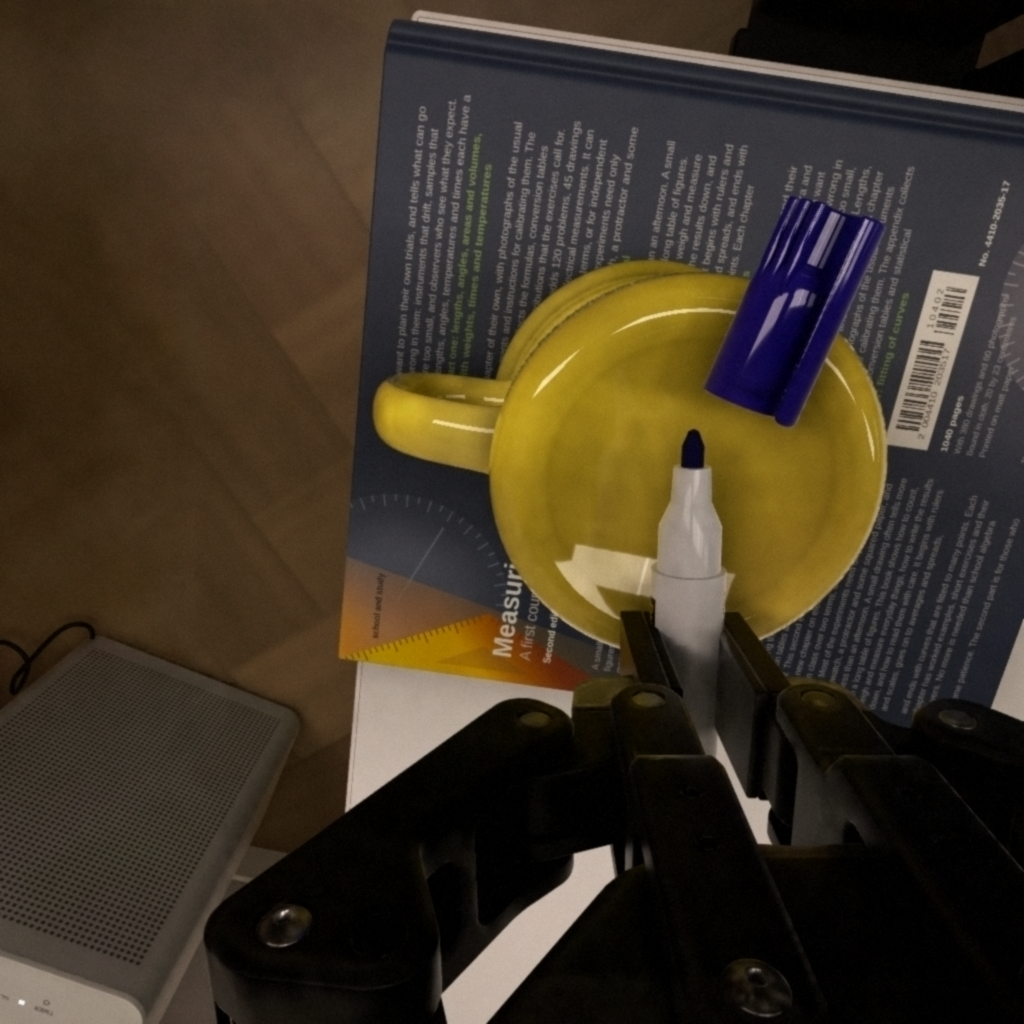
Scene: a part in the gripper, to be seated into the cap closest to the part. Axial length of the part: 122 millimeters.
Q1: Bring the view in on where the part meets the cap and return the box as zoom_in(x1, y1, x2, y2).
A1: zoom_in(560, 330, 810, 580)
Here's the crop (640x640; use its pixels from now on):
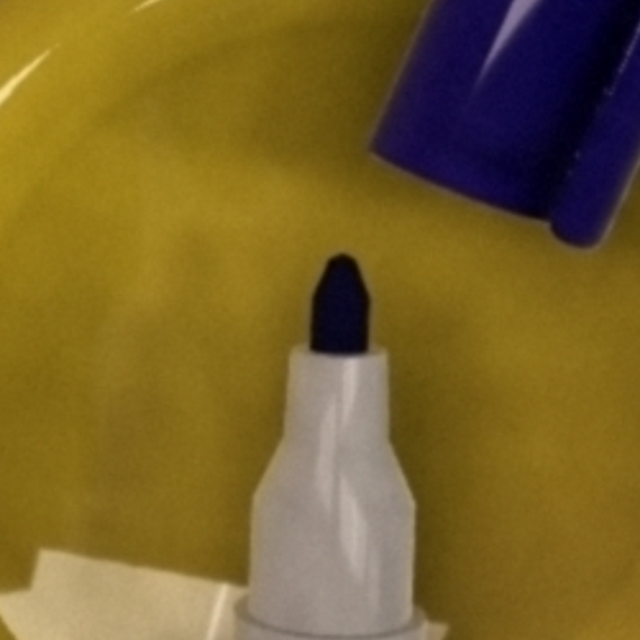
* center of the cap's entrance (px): x=460, y=186
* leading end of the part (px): x=342, y=252
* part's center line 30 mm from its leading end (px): x=328, y=629
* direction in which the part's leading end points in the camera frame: [-0.01, -0.98, -0.22]
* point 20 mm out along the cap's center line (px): x=354, y=419
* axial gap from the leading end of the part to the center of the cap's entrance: 7.2 mm
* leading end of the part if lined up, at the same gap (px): x=420, y=273
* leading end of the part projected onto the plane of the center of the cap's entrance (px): x=381, y=163
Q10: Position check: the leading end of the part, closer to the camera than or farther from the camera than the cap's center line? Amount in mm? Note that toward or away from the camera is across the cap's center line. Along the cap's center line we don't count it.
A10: Can't tell exactly from this view: probably between 7.0 mm closer and 3.0 mm farther. I'd look again from closer, or from another side.
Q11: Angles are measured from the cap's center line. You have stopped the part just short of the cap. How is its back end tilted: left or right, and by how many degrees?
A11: Right, 21°
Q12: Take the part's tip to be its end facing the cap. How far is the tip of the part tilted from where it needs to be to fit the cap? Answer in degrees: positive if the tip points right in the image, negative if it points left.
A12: -21°
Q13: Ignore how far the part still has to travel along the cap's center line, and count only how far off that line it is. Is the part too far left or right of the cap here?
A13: left
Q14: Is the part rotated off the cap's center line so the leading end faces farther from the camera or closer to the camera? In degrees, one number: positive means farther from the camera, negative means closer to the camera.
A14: 0
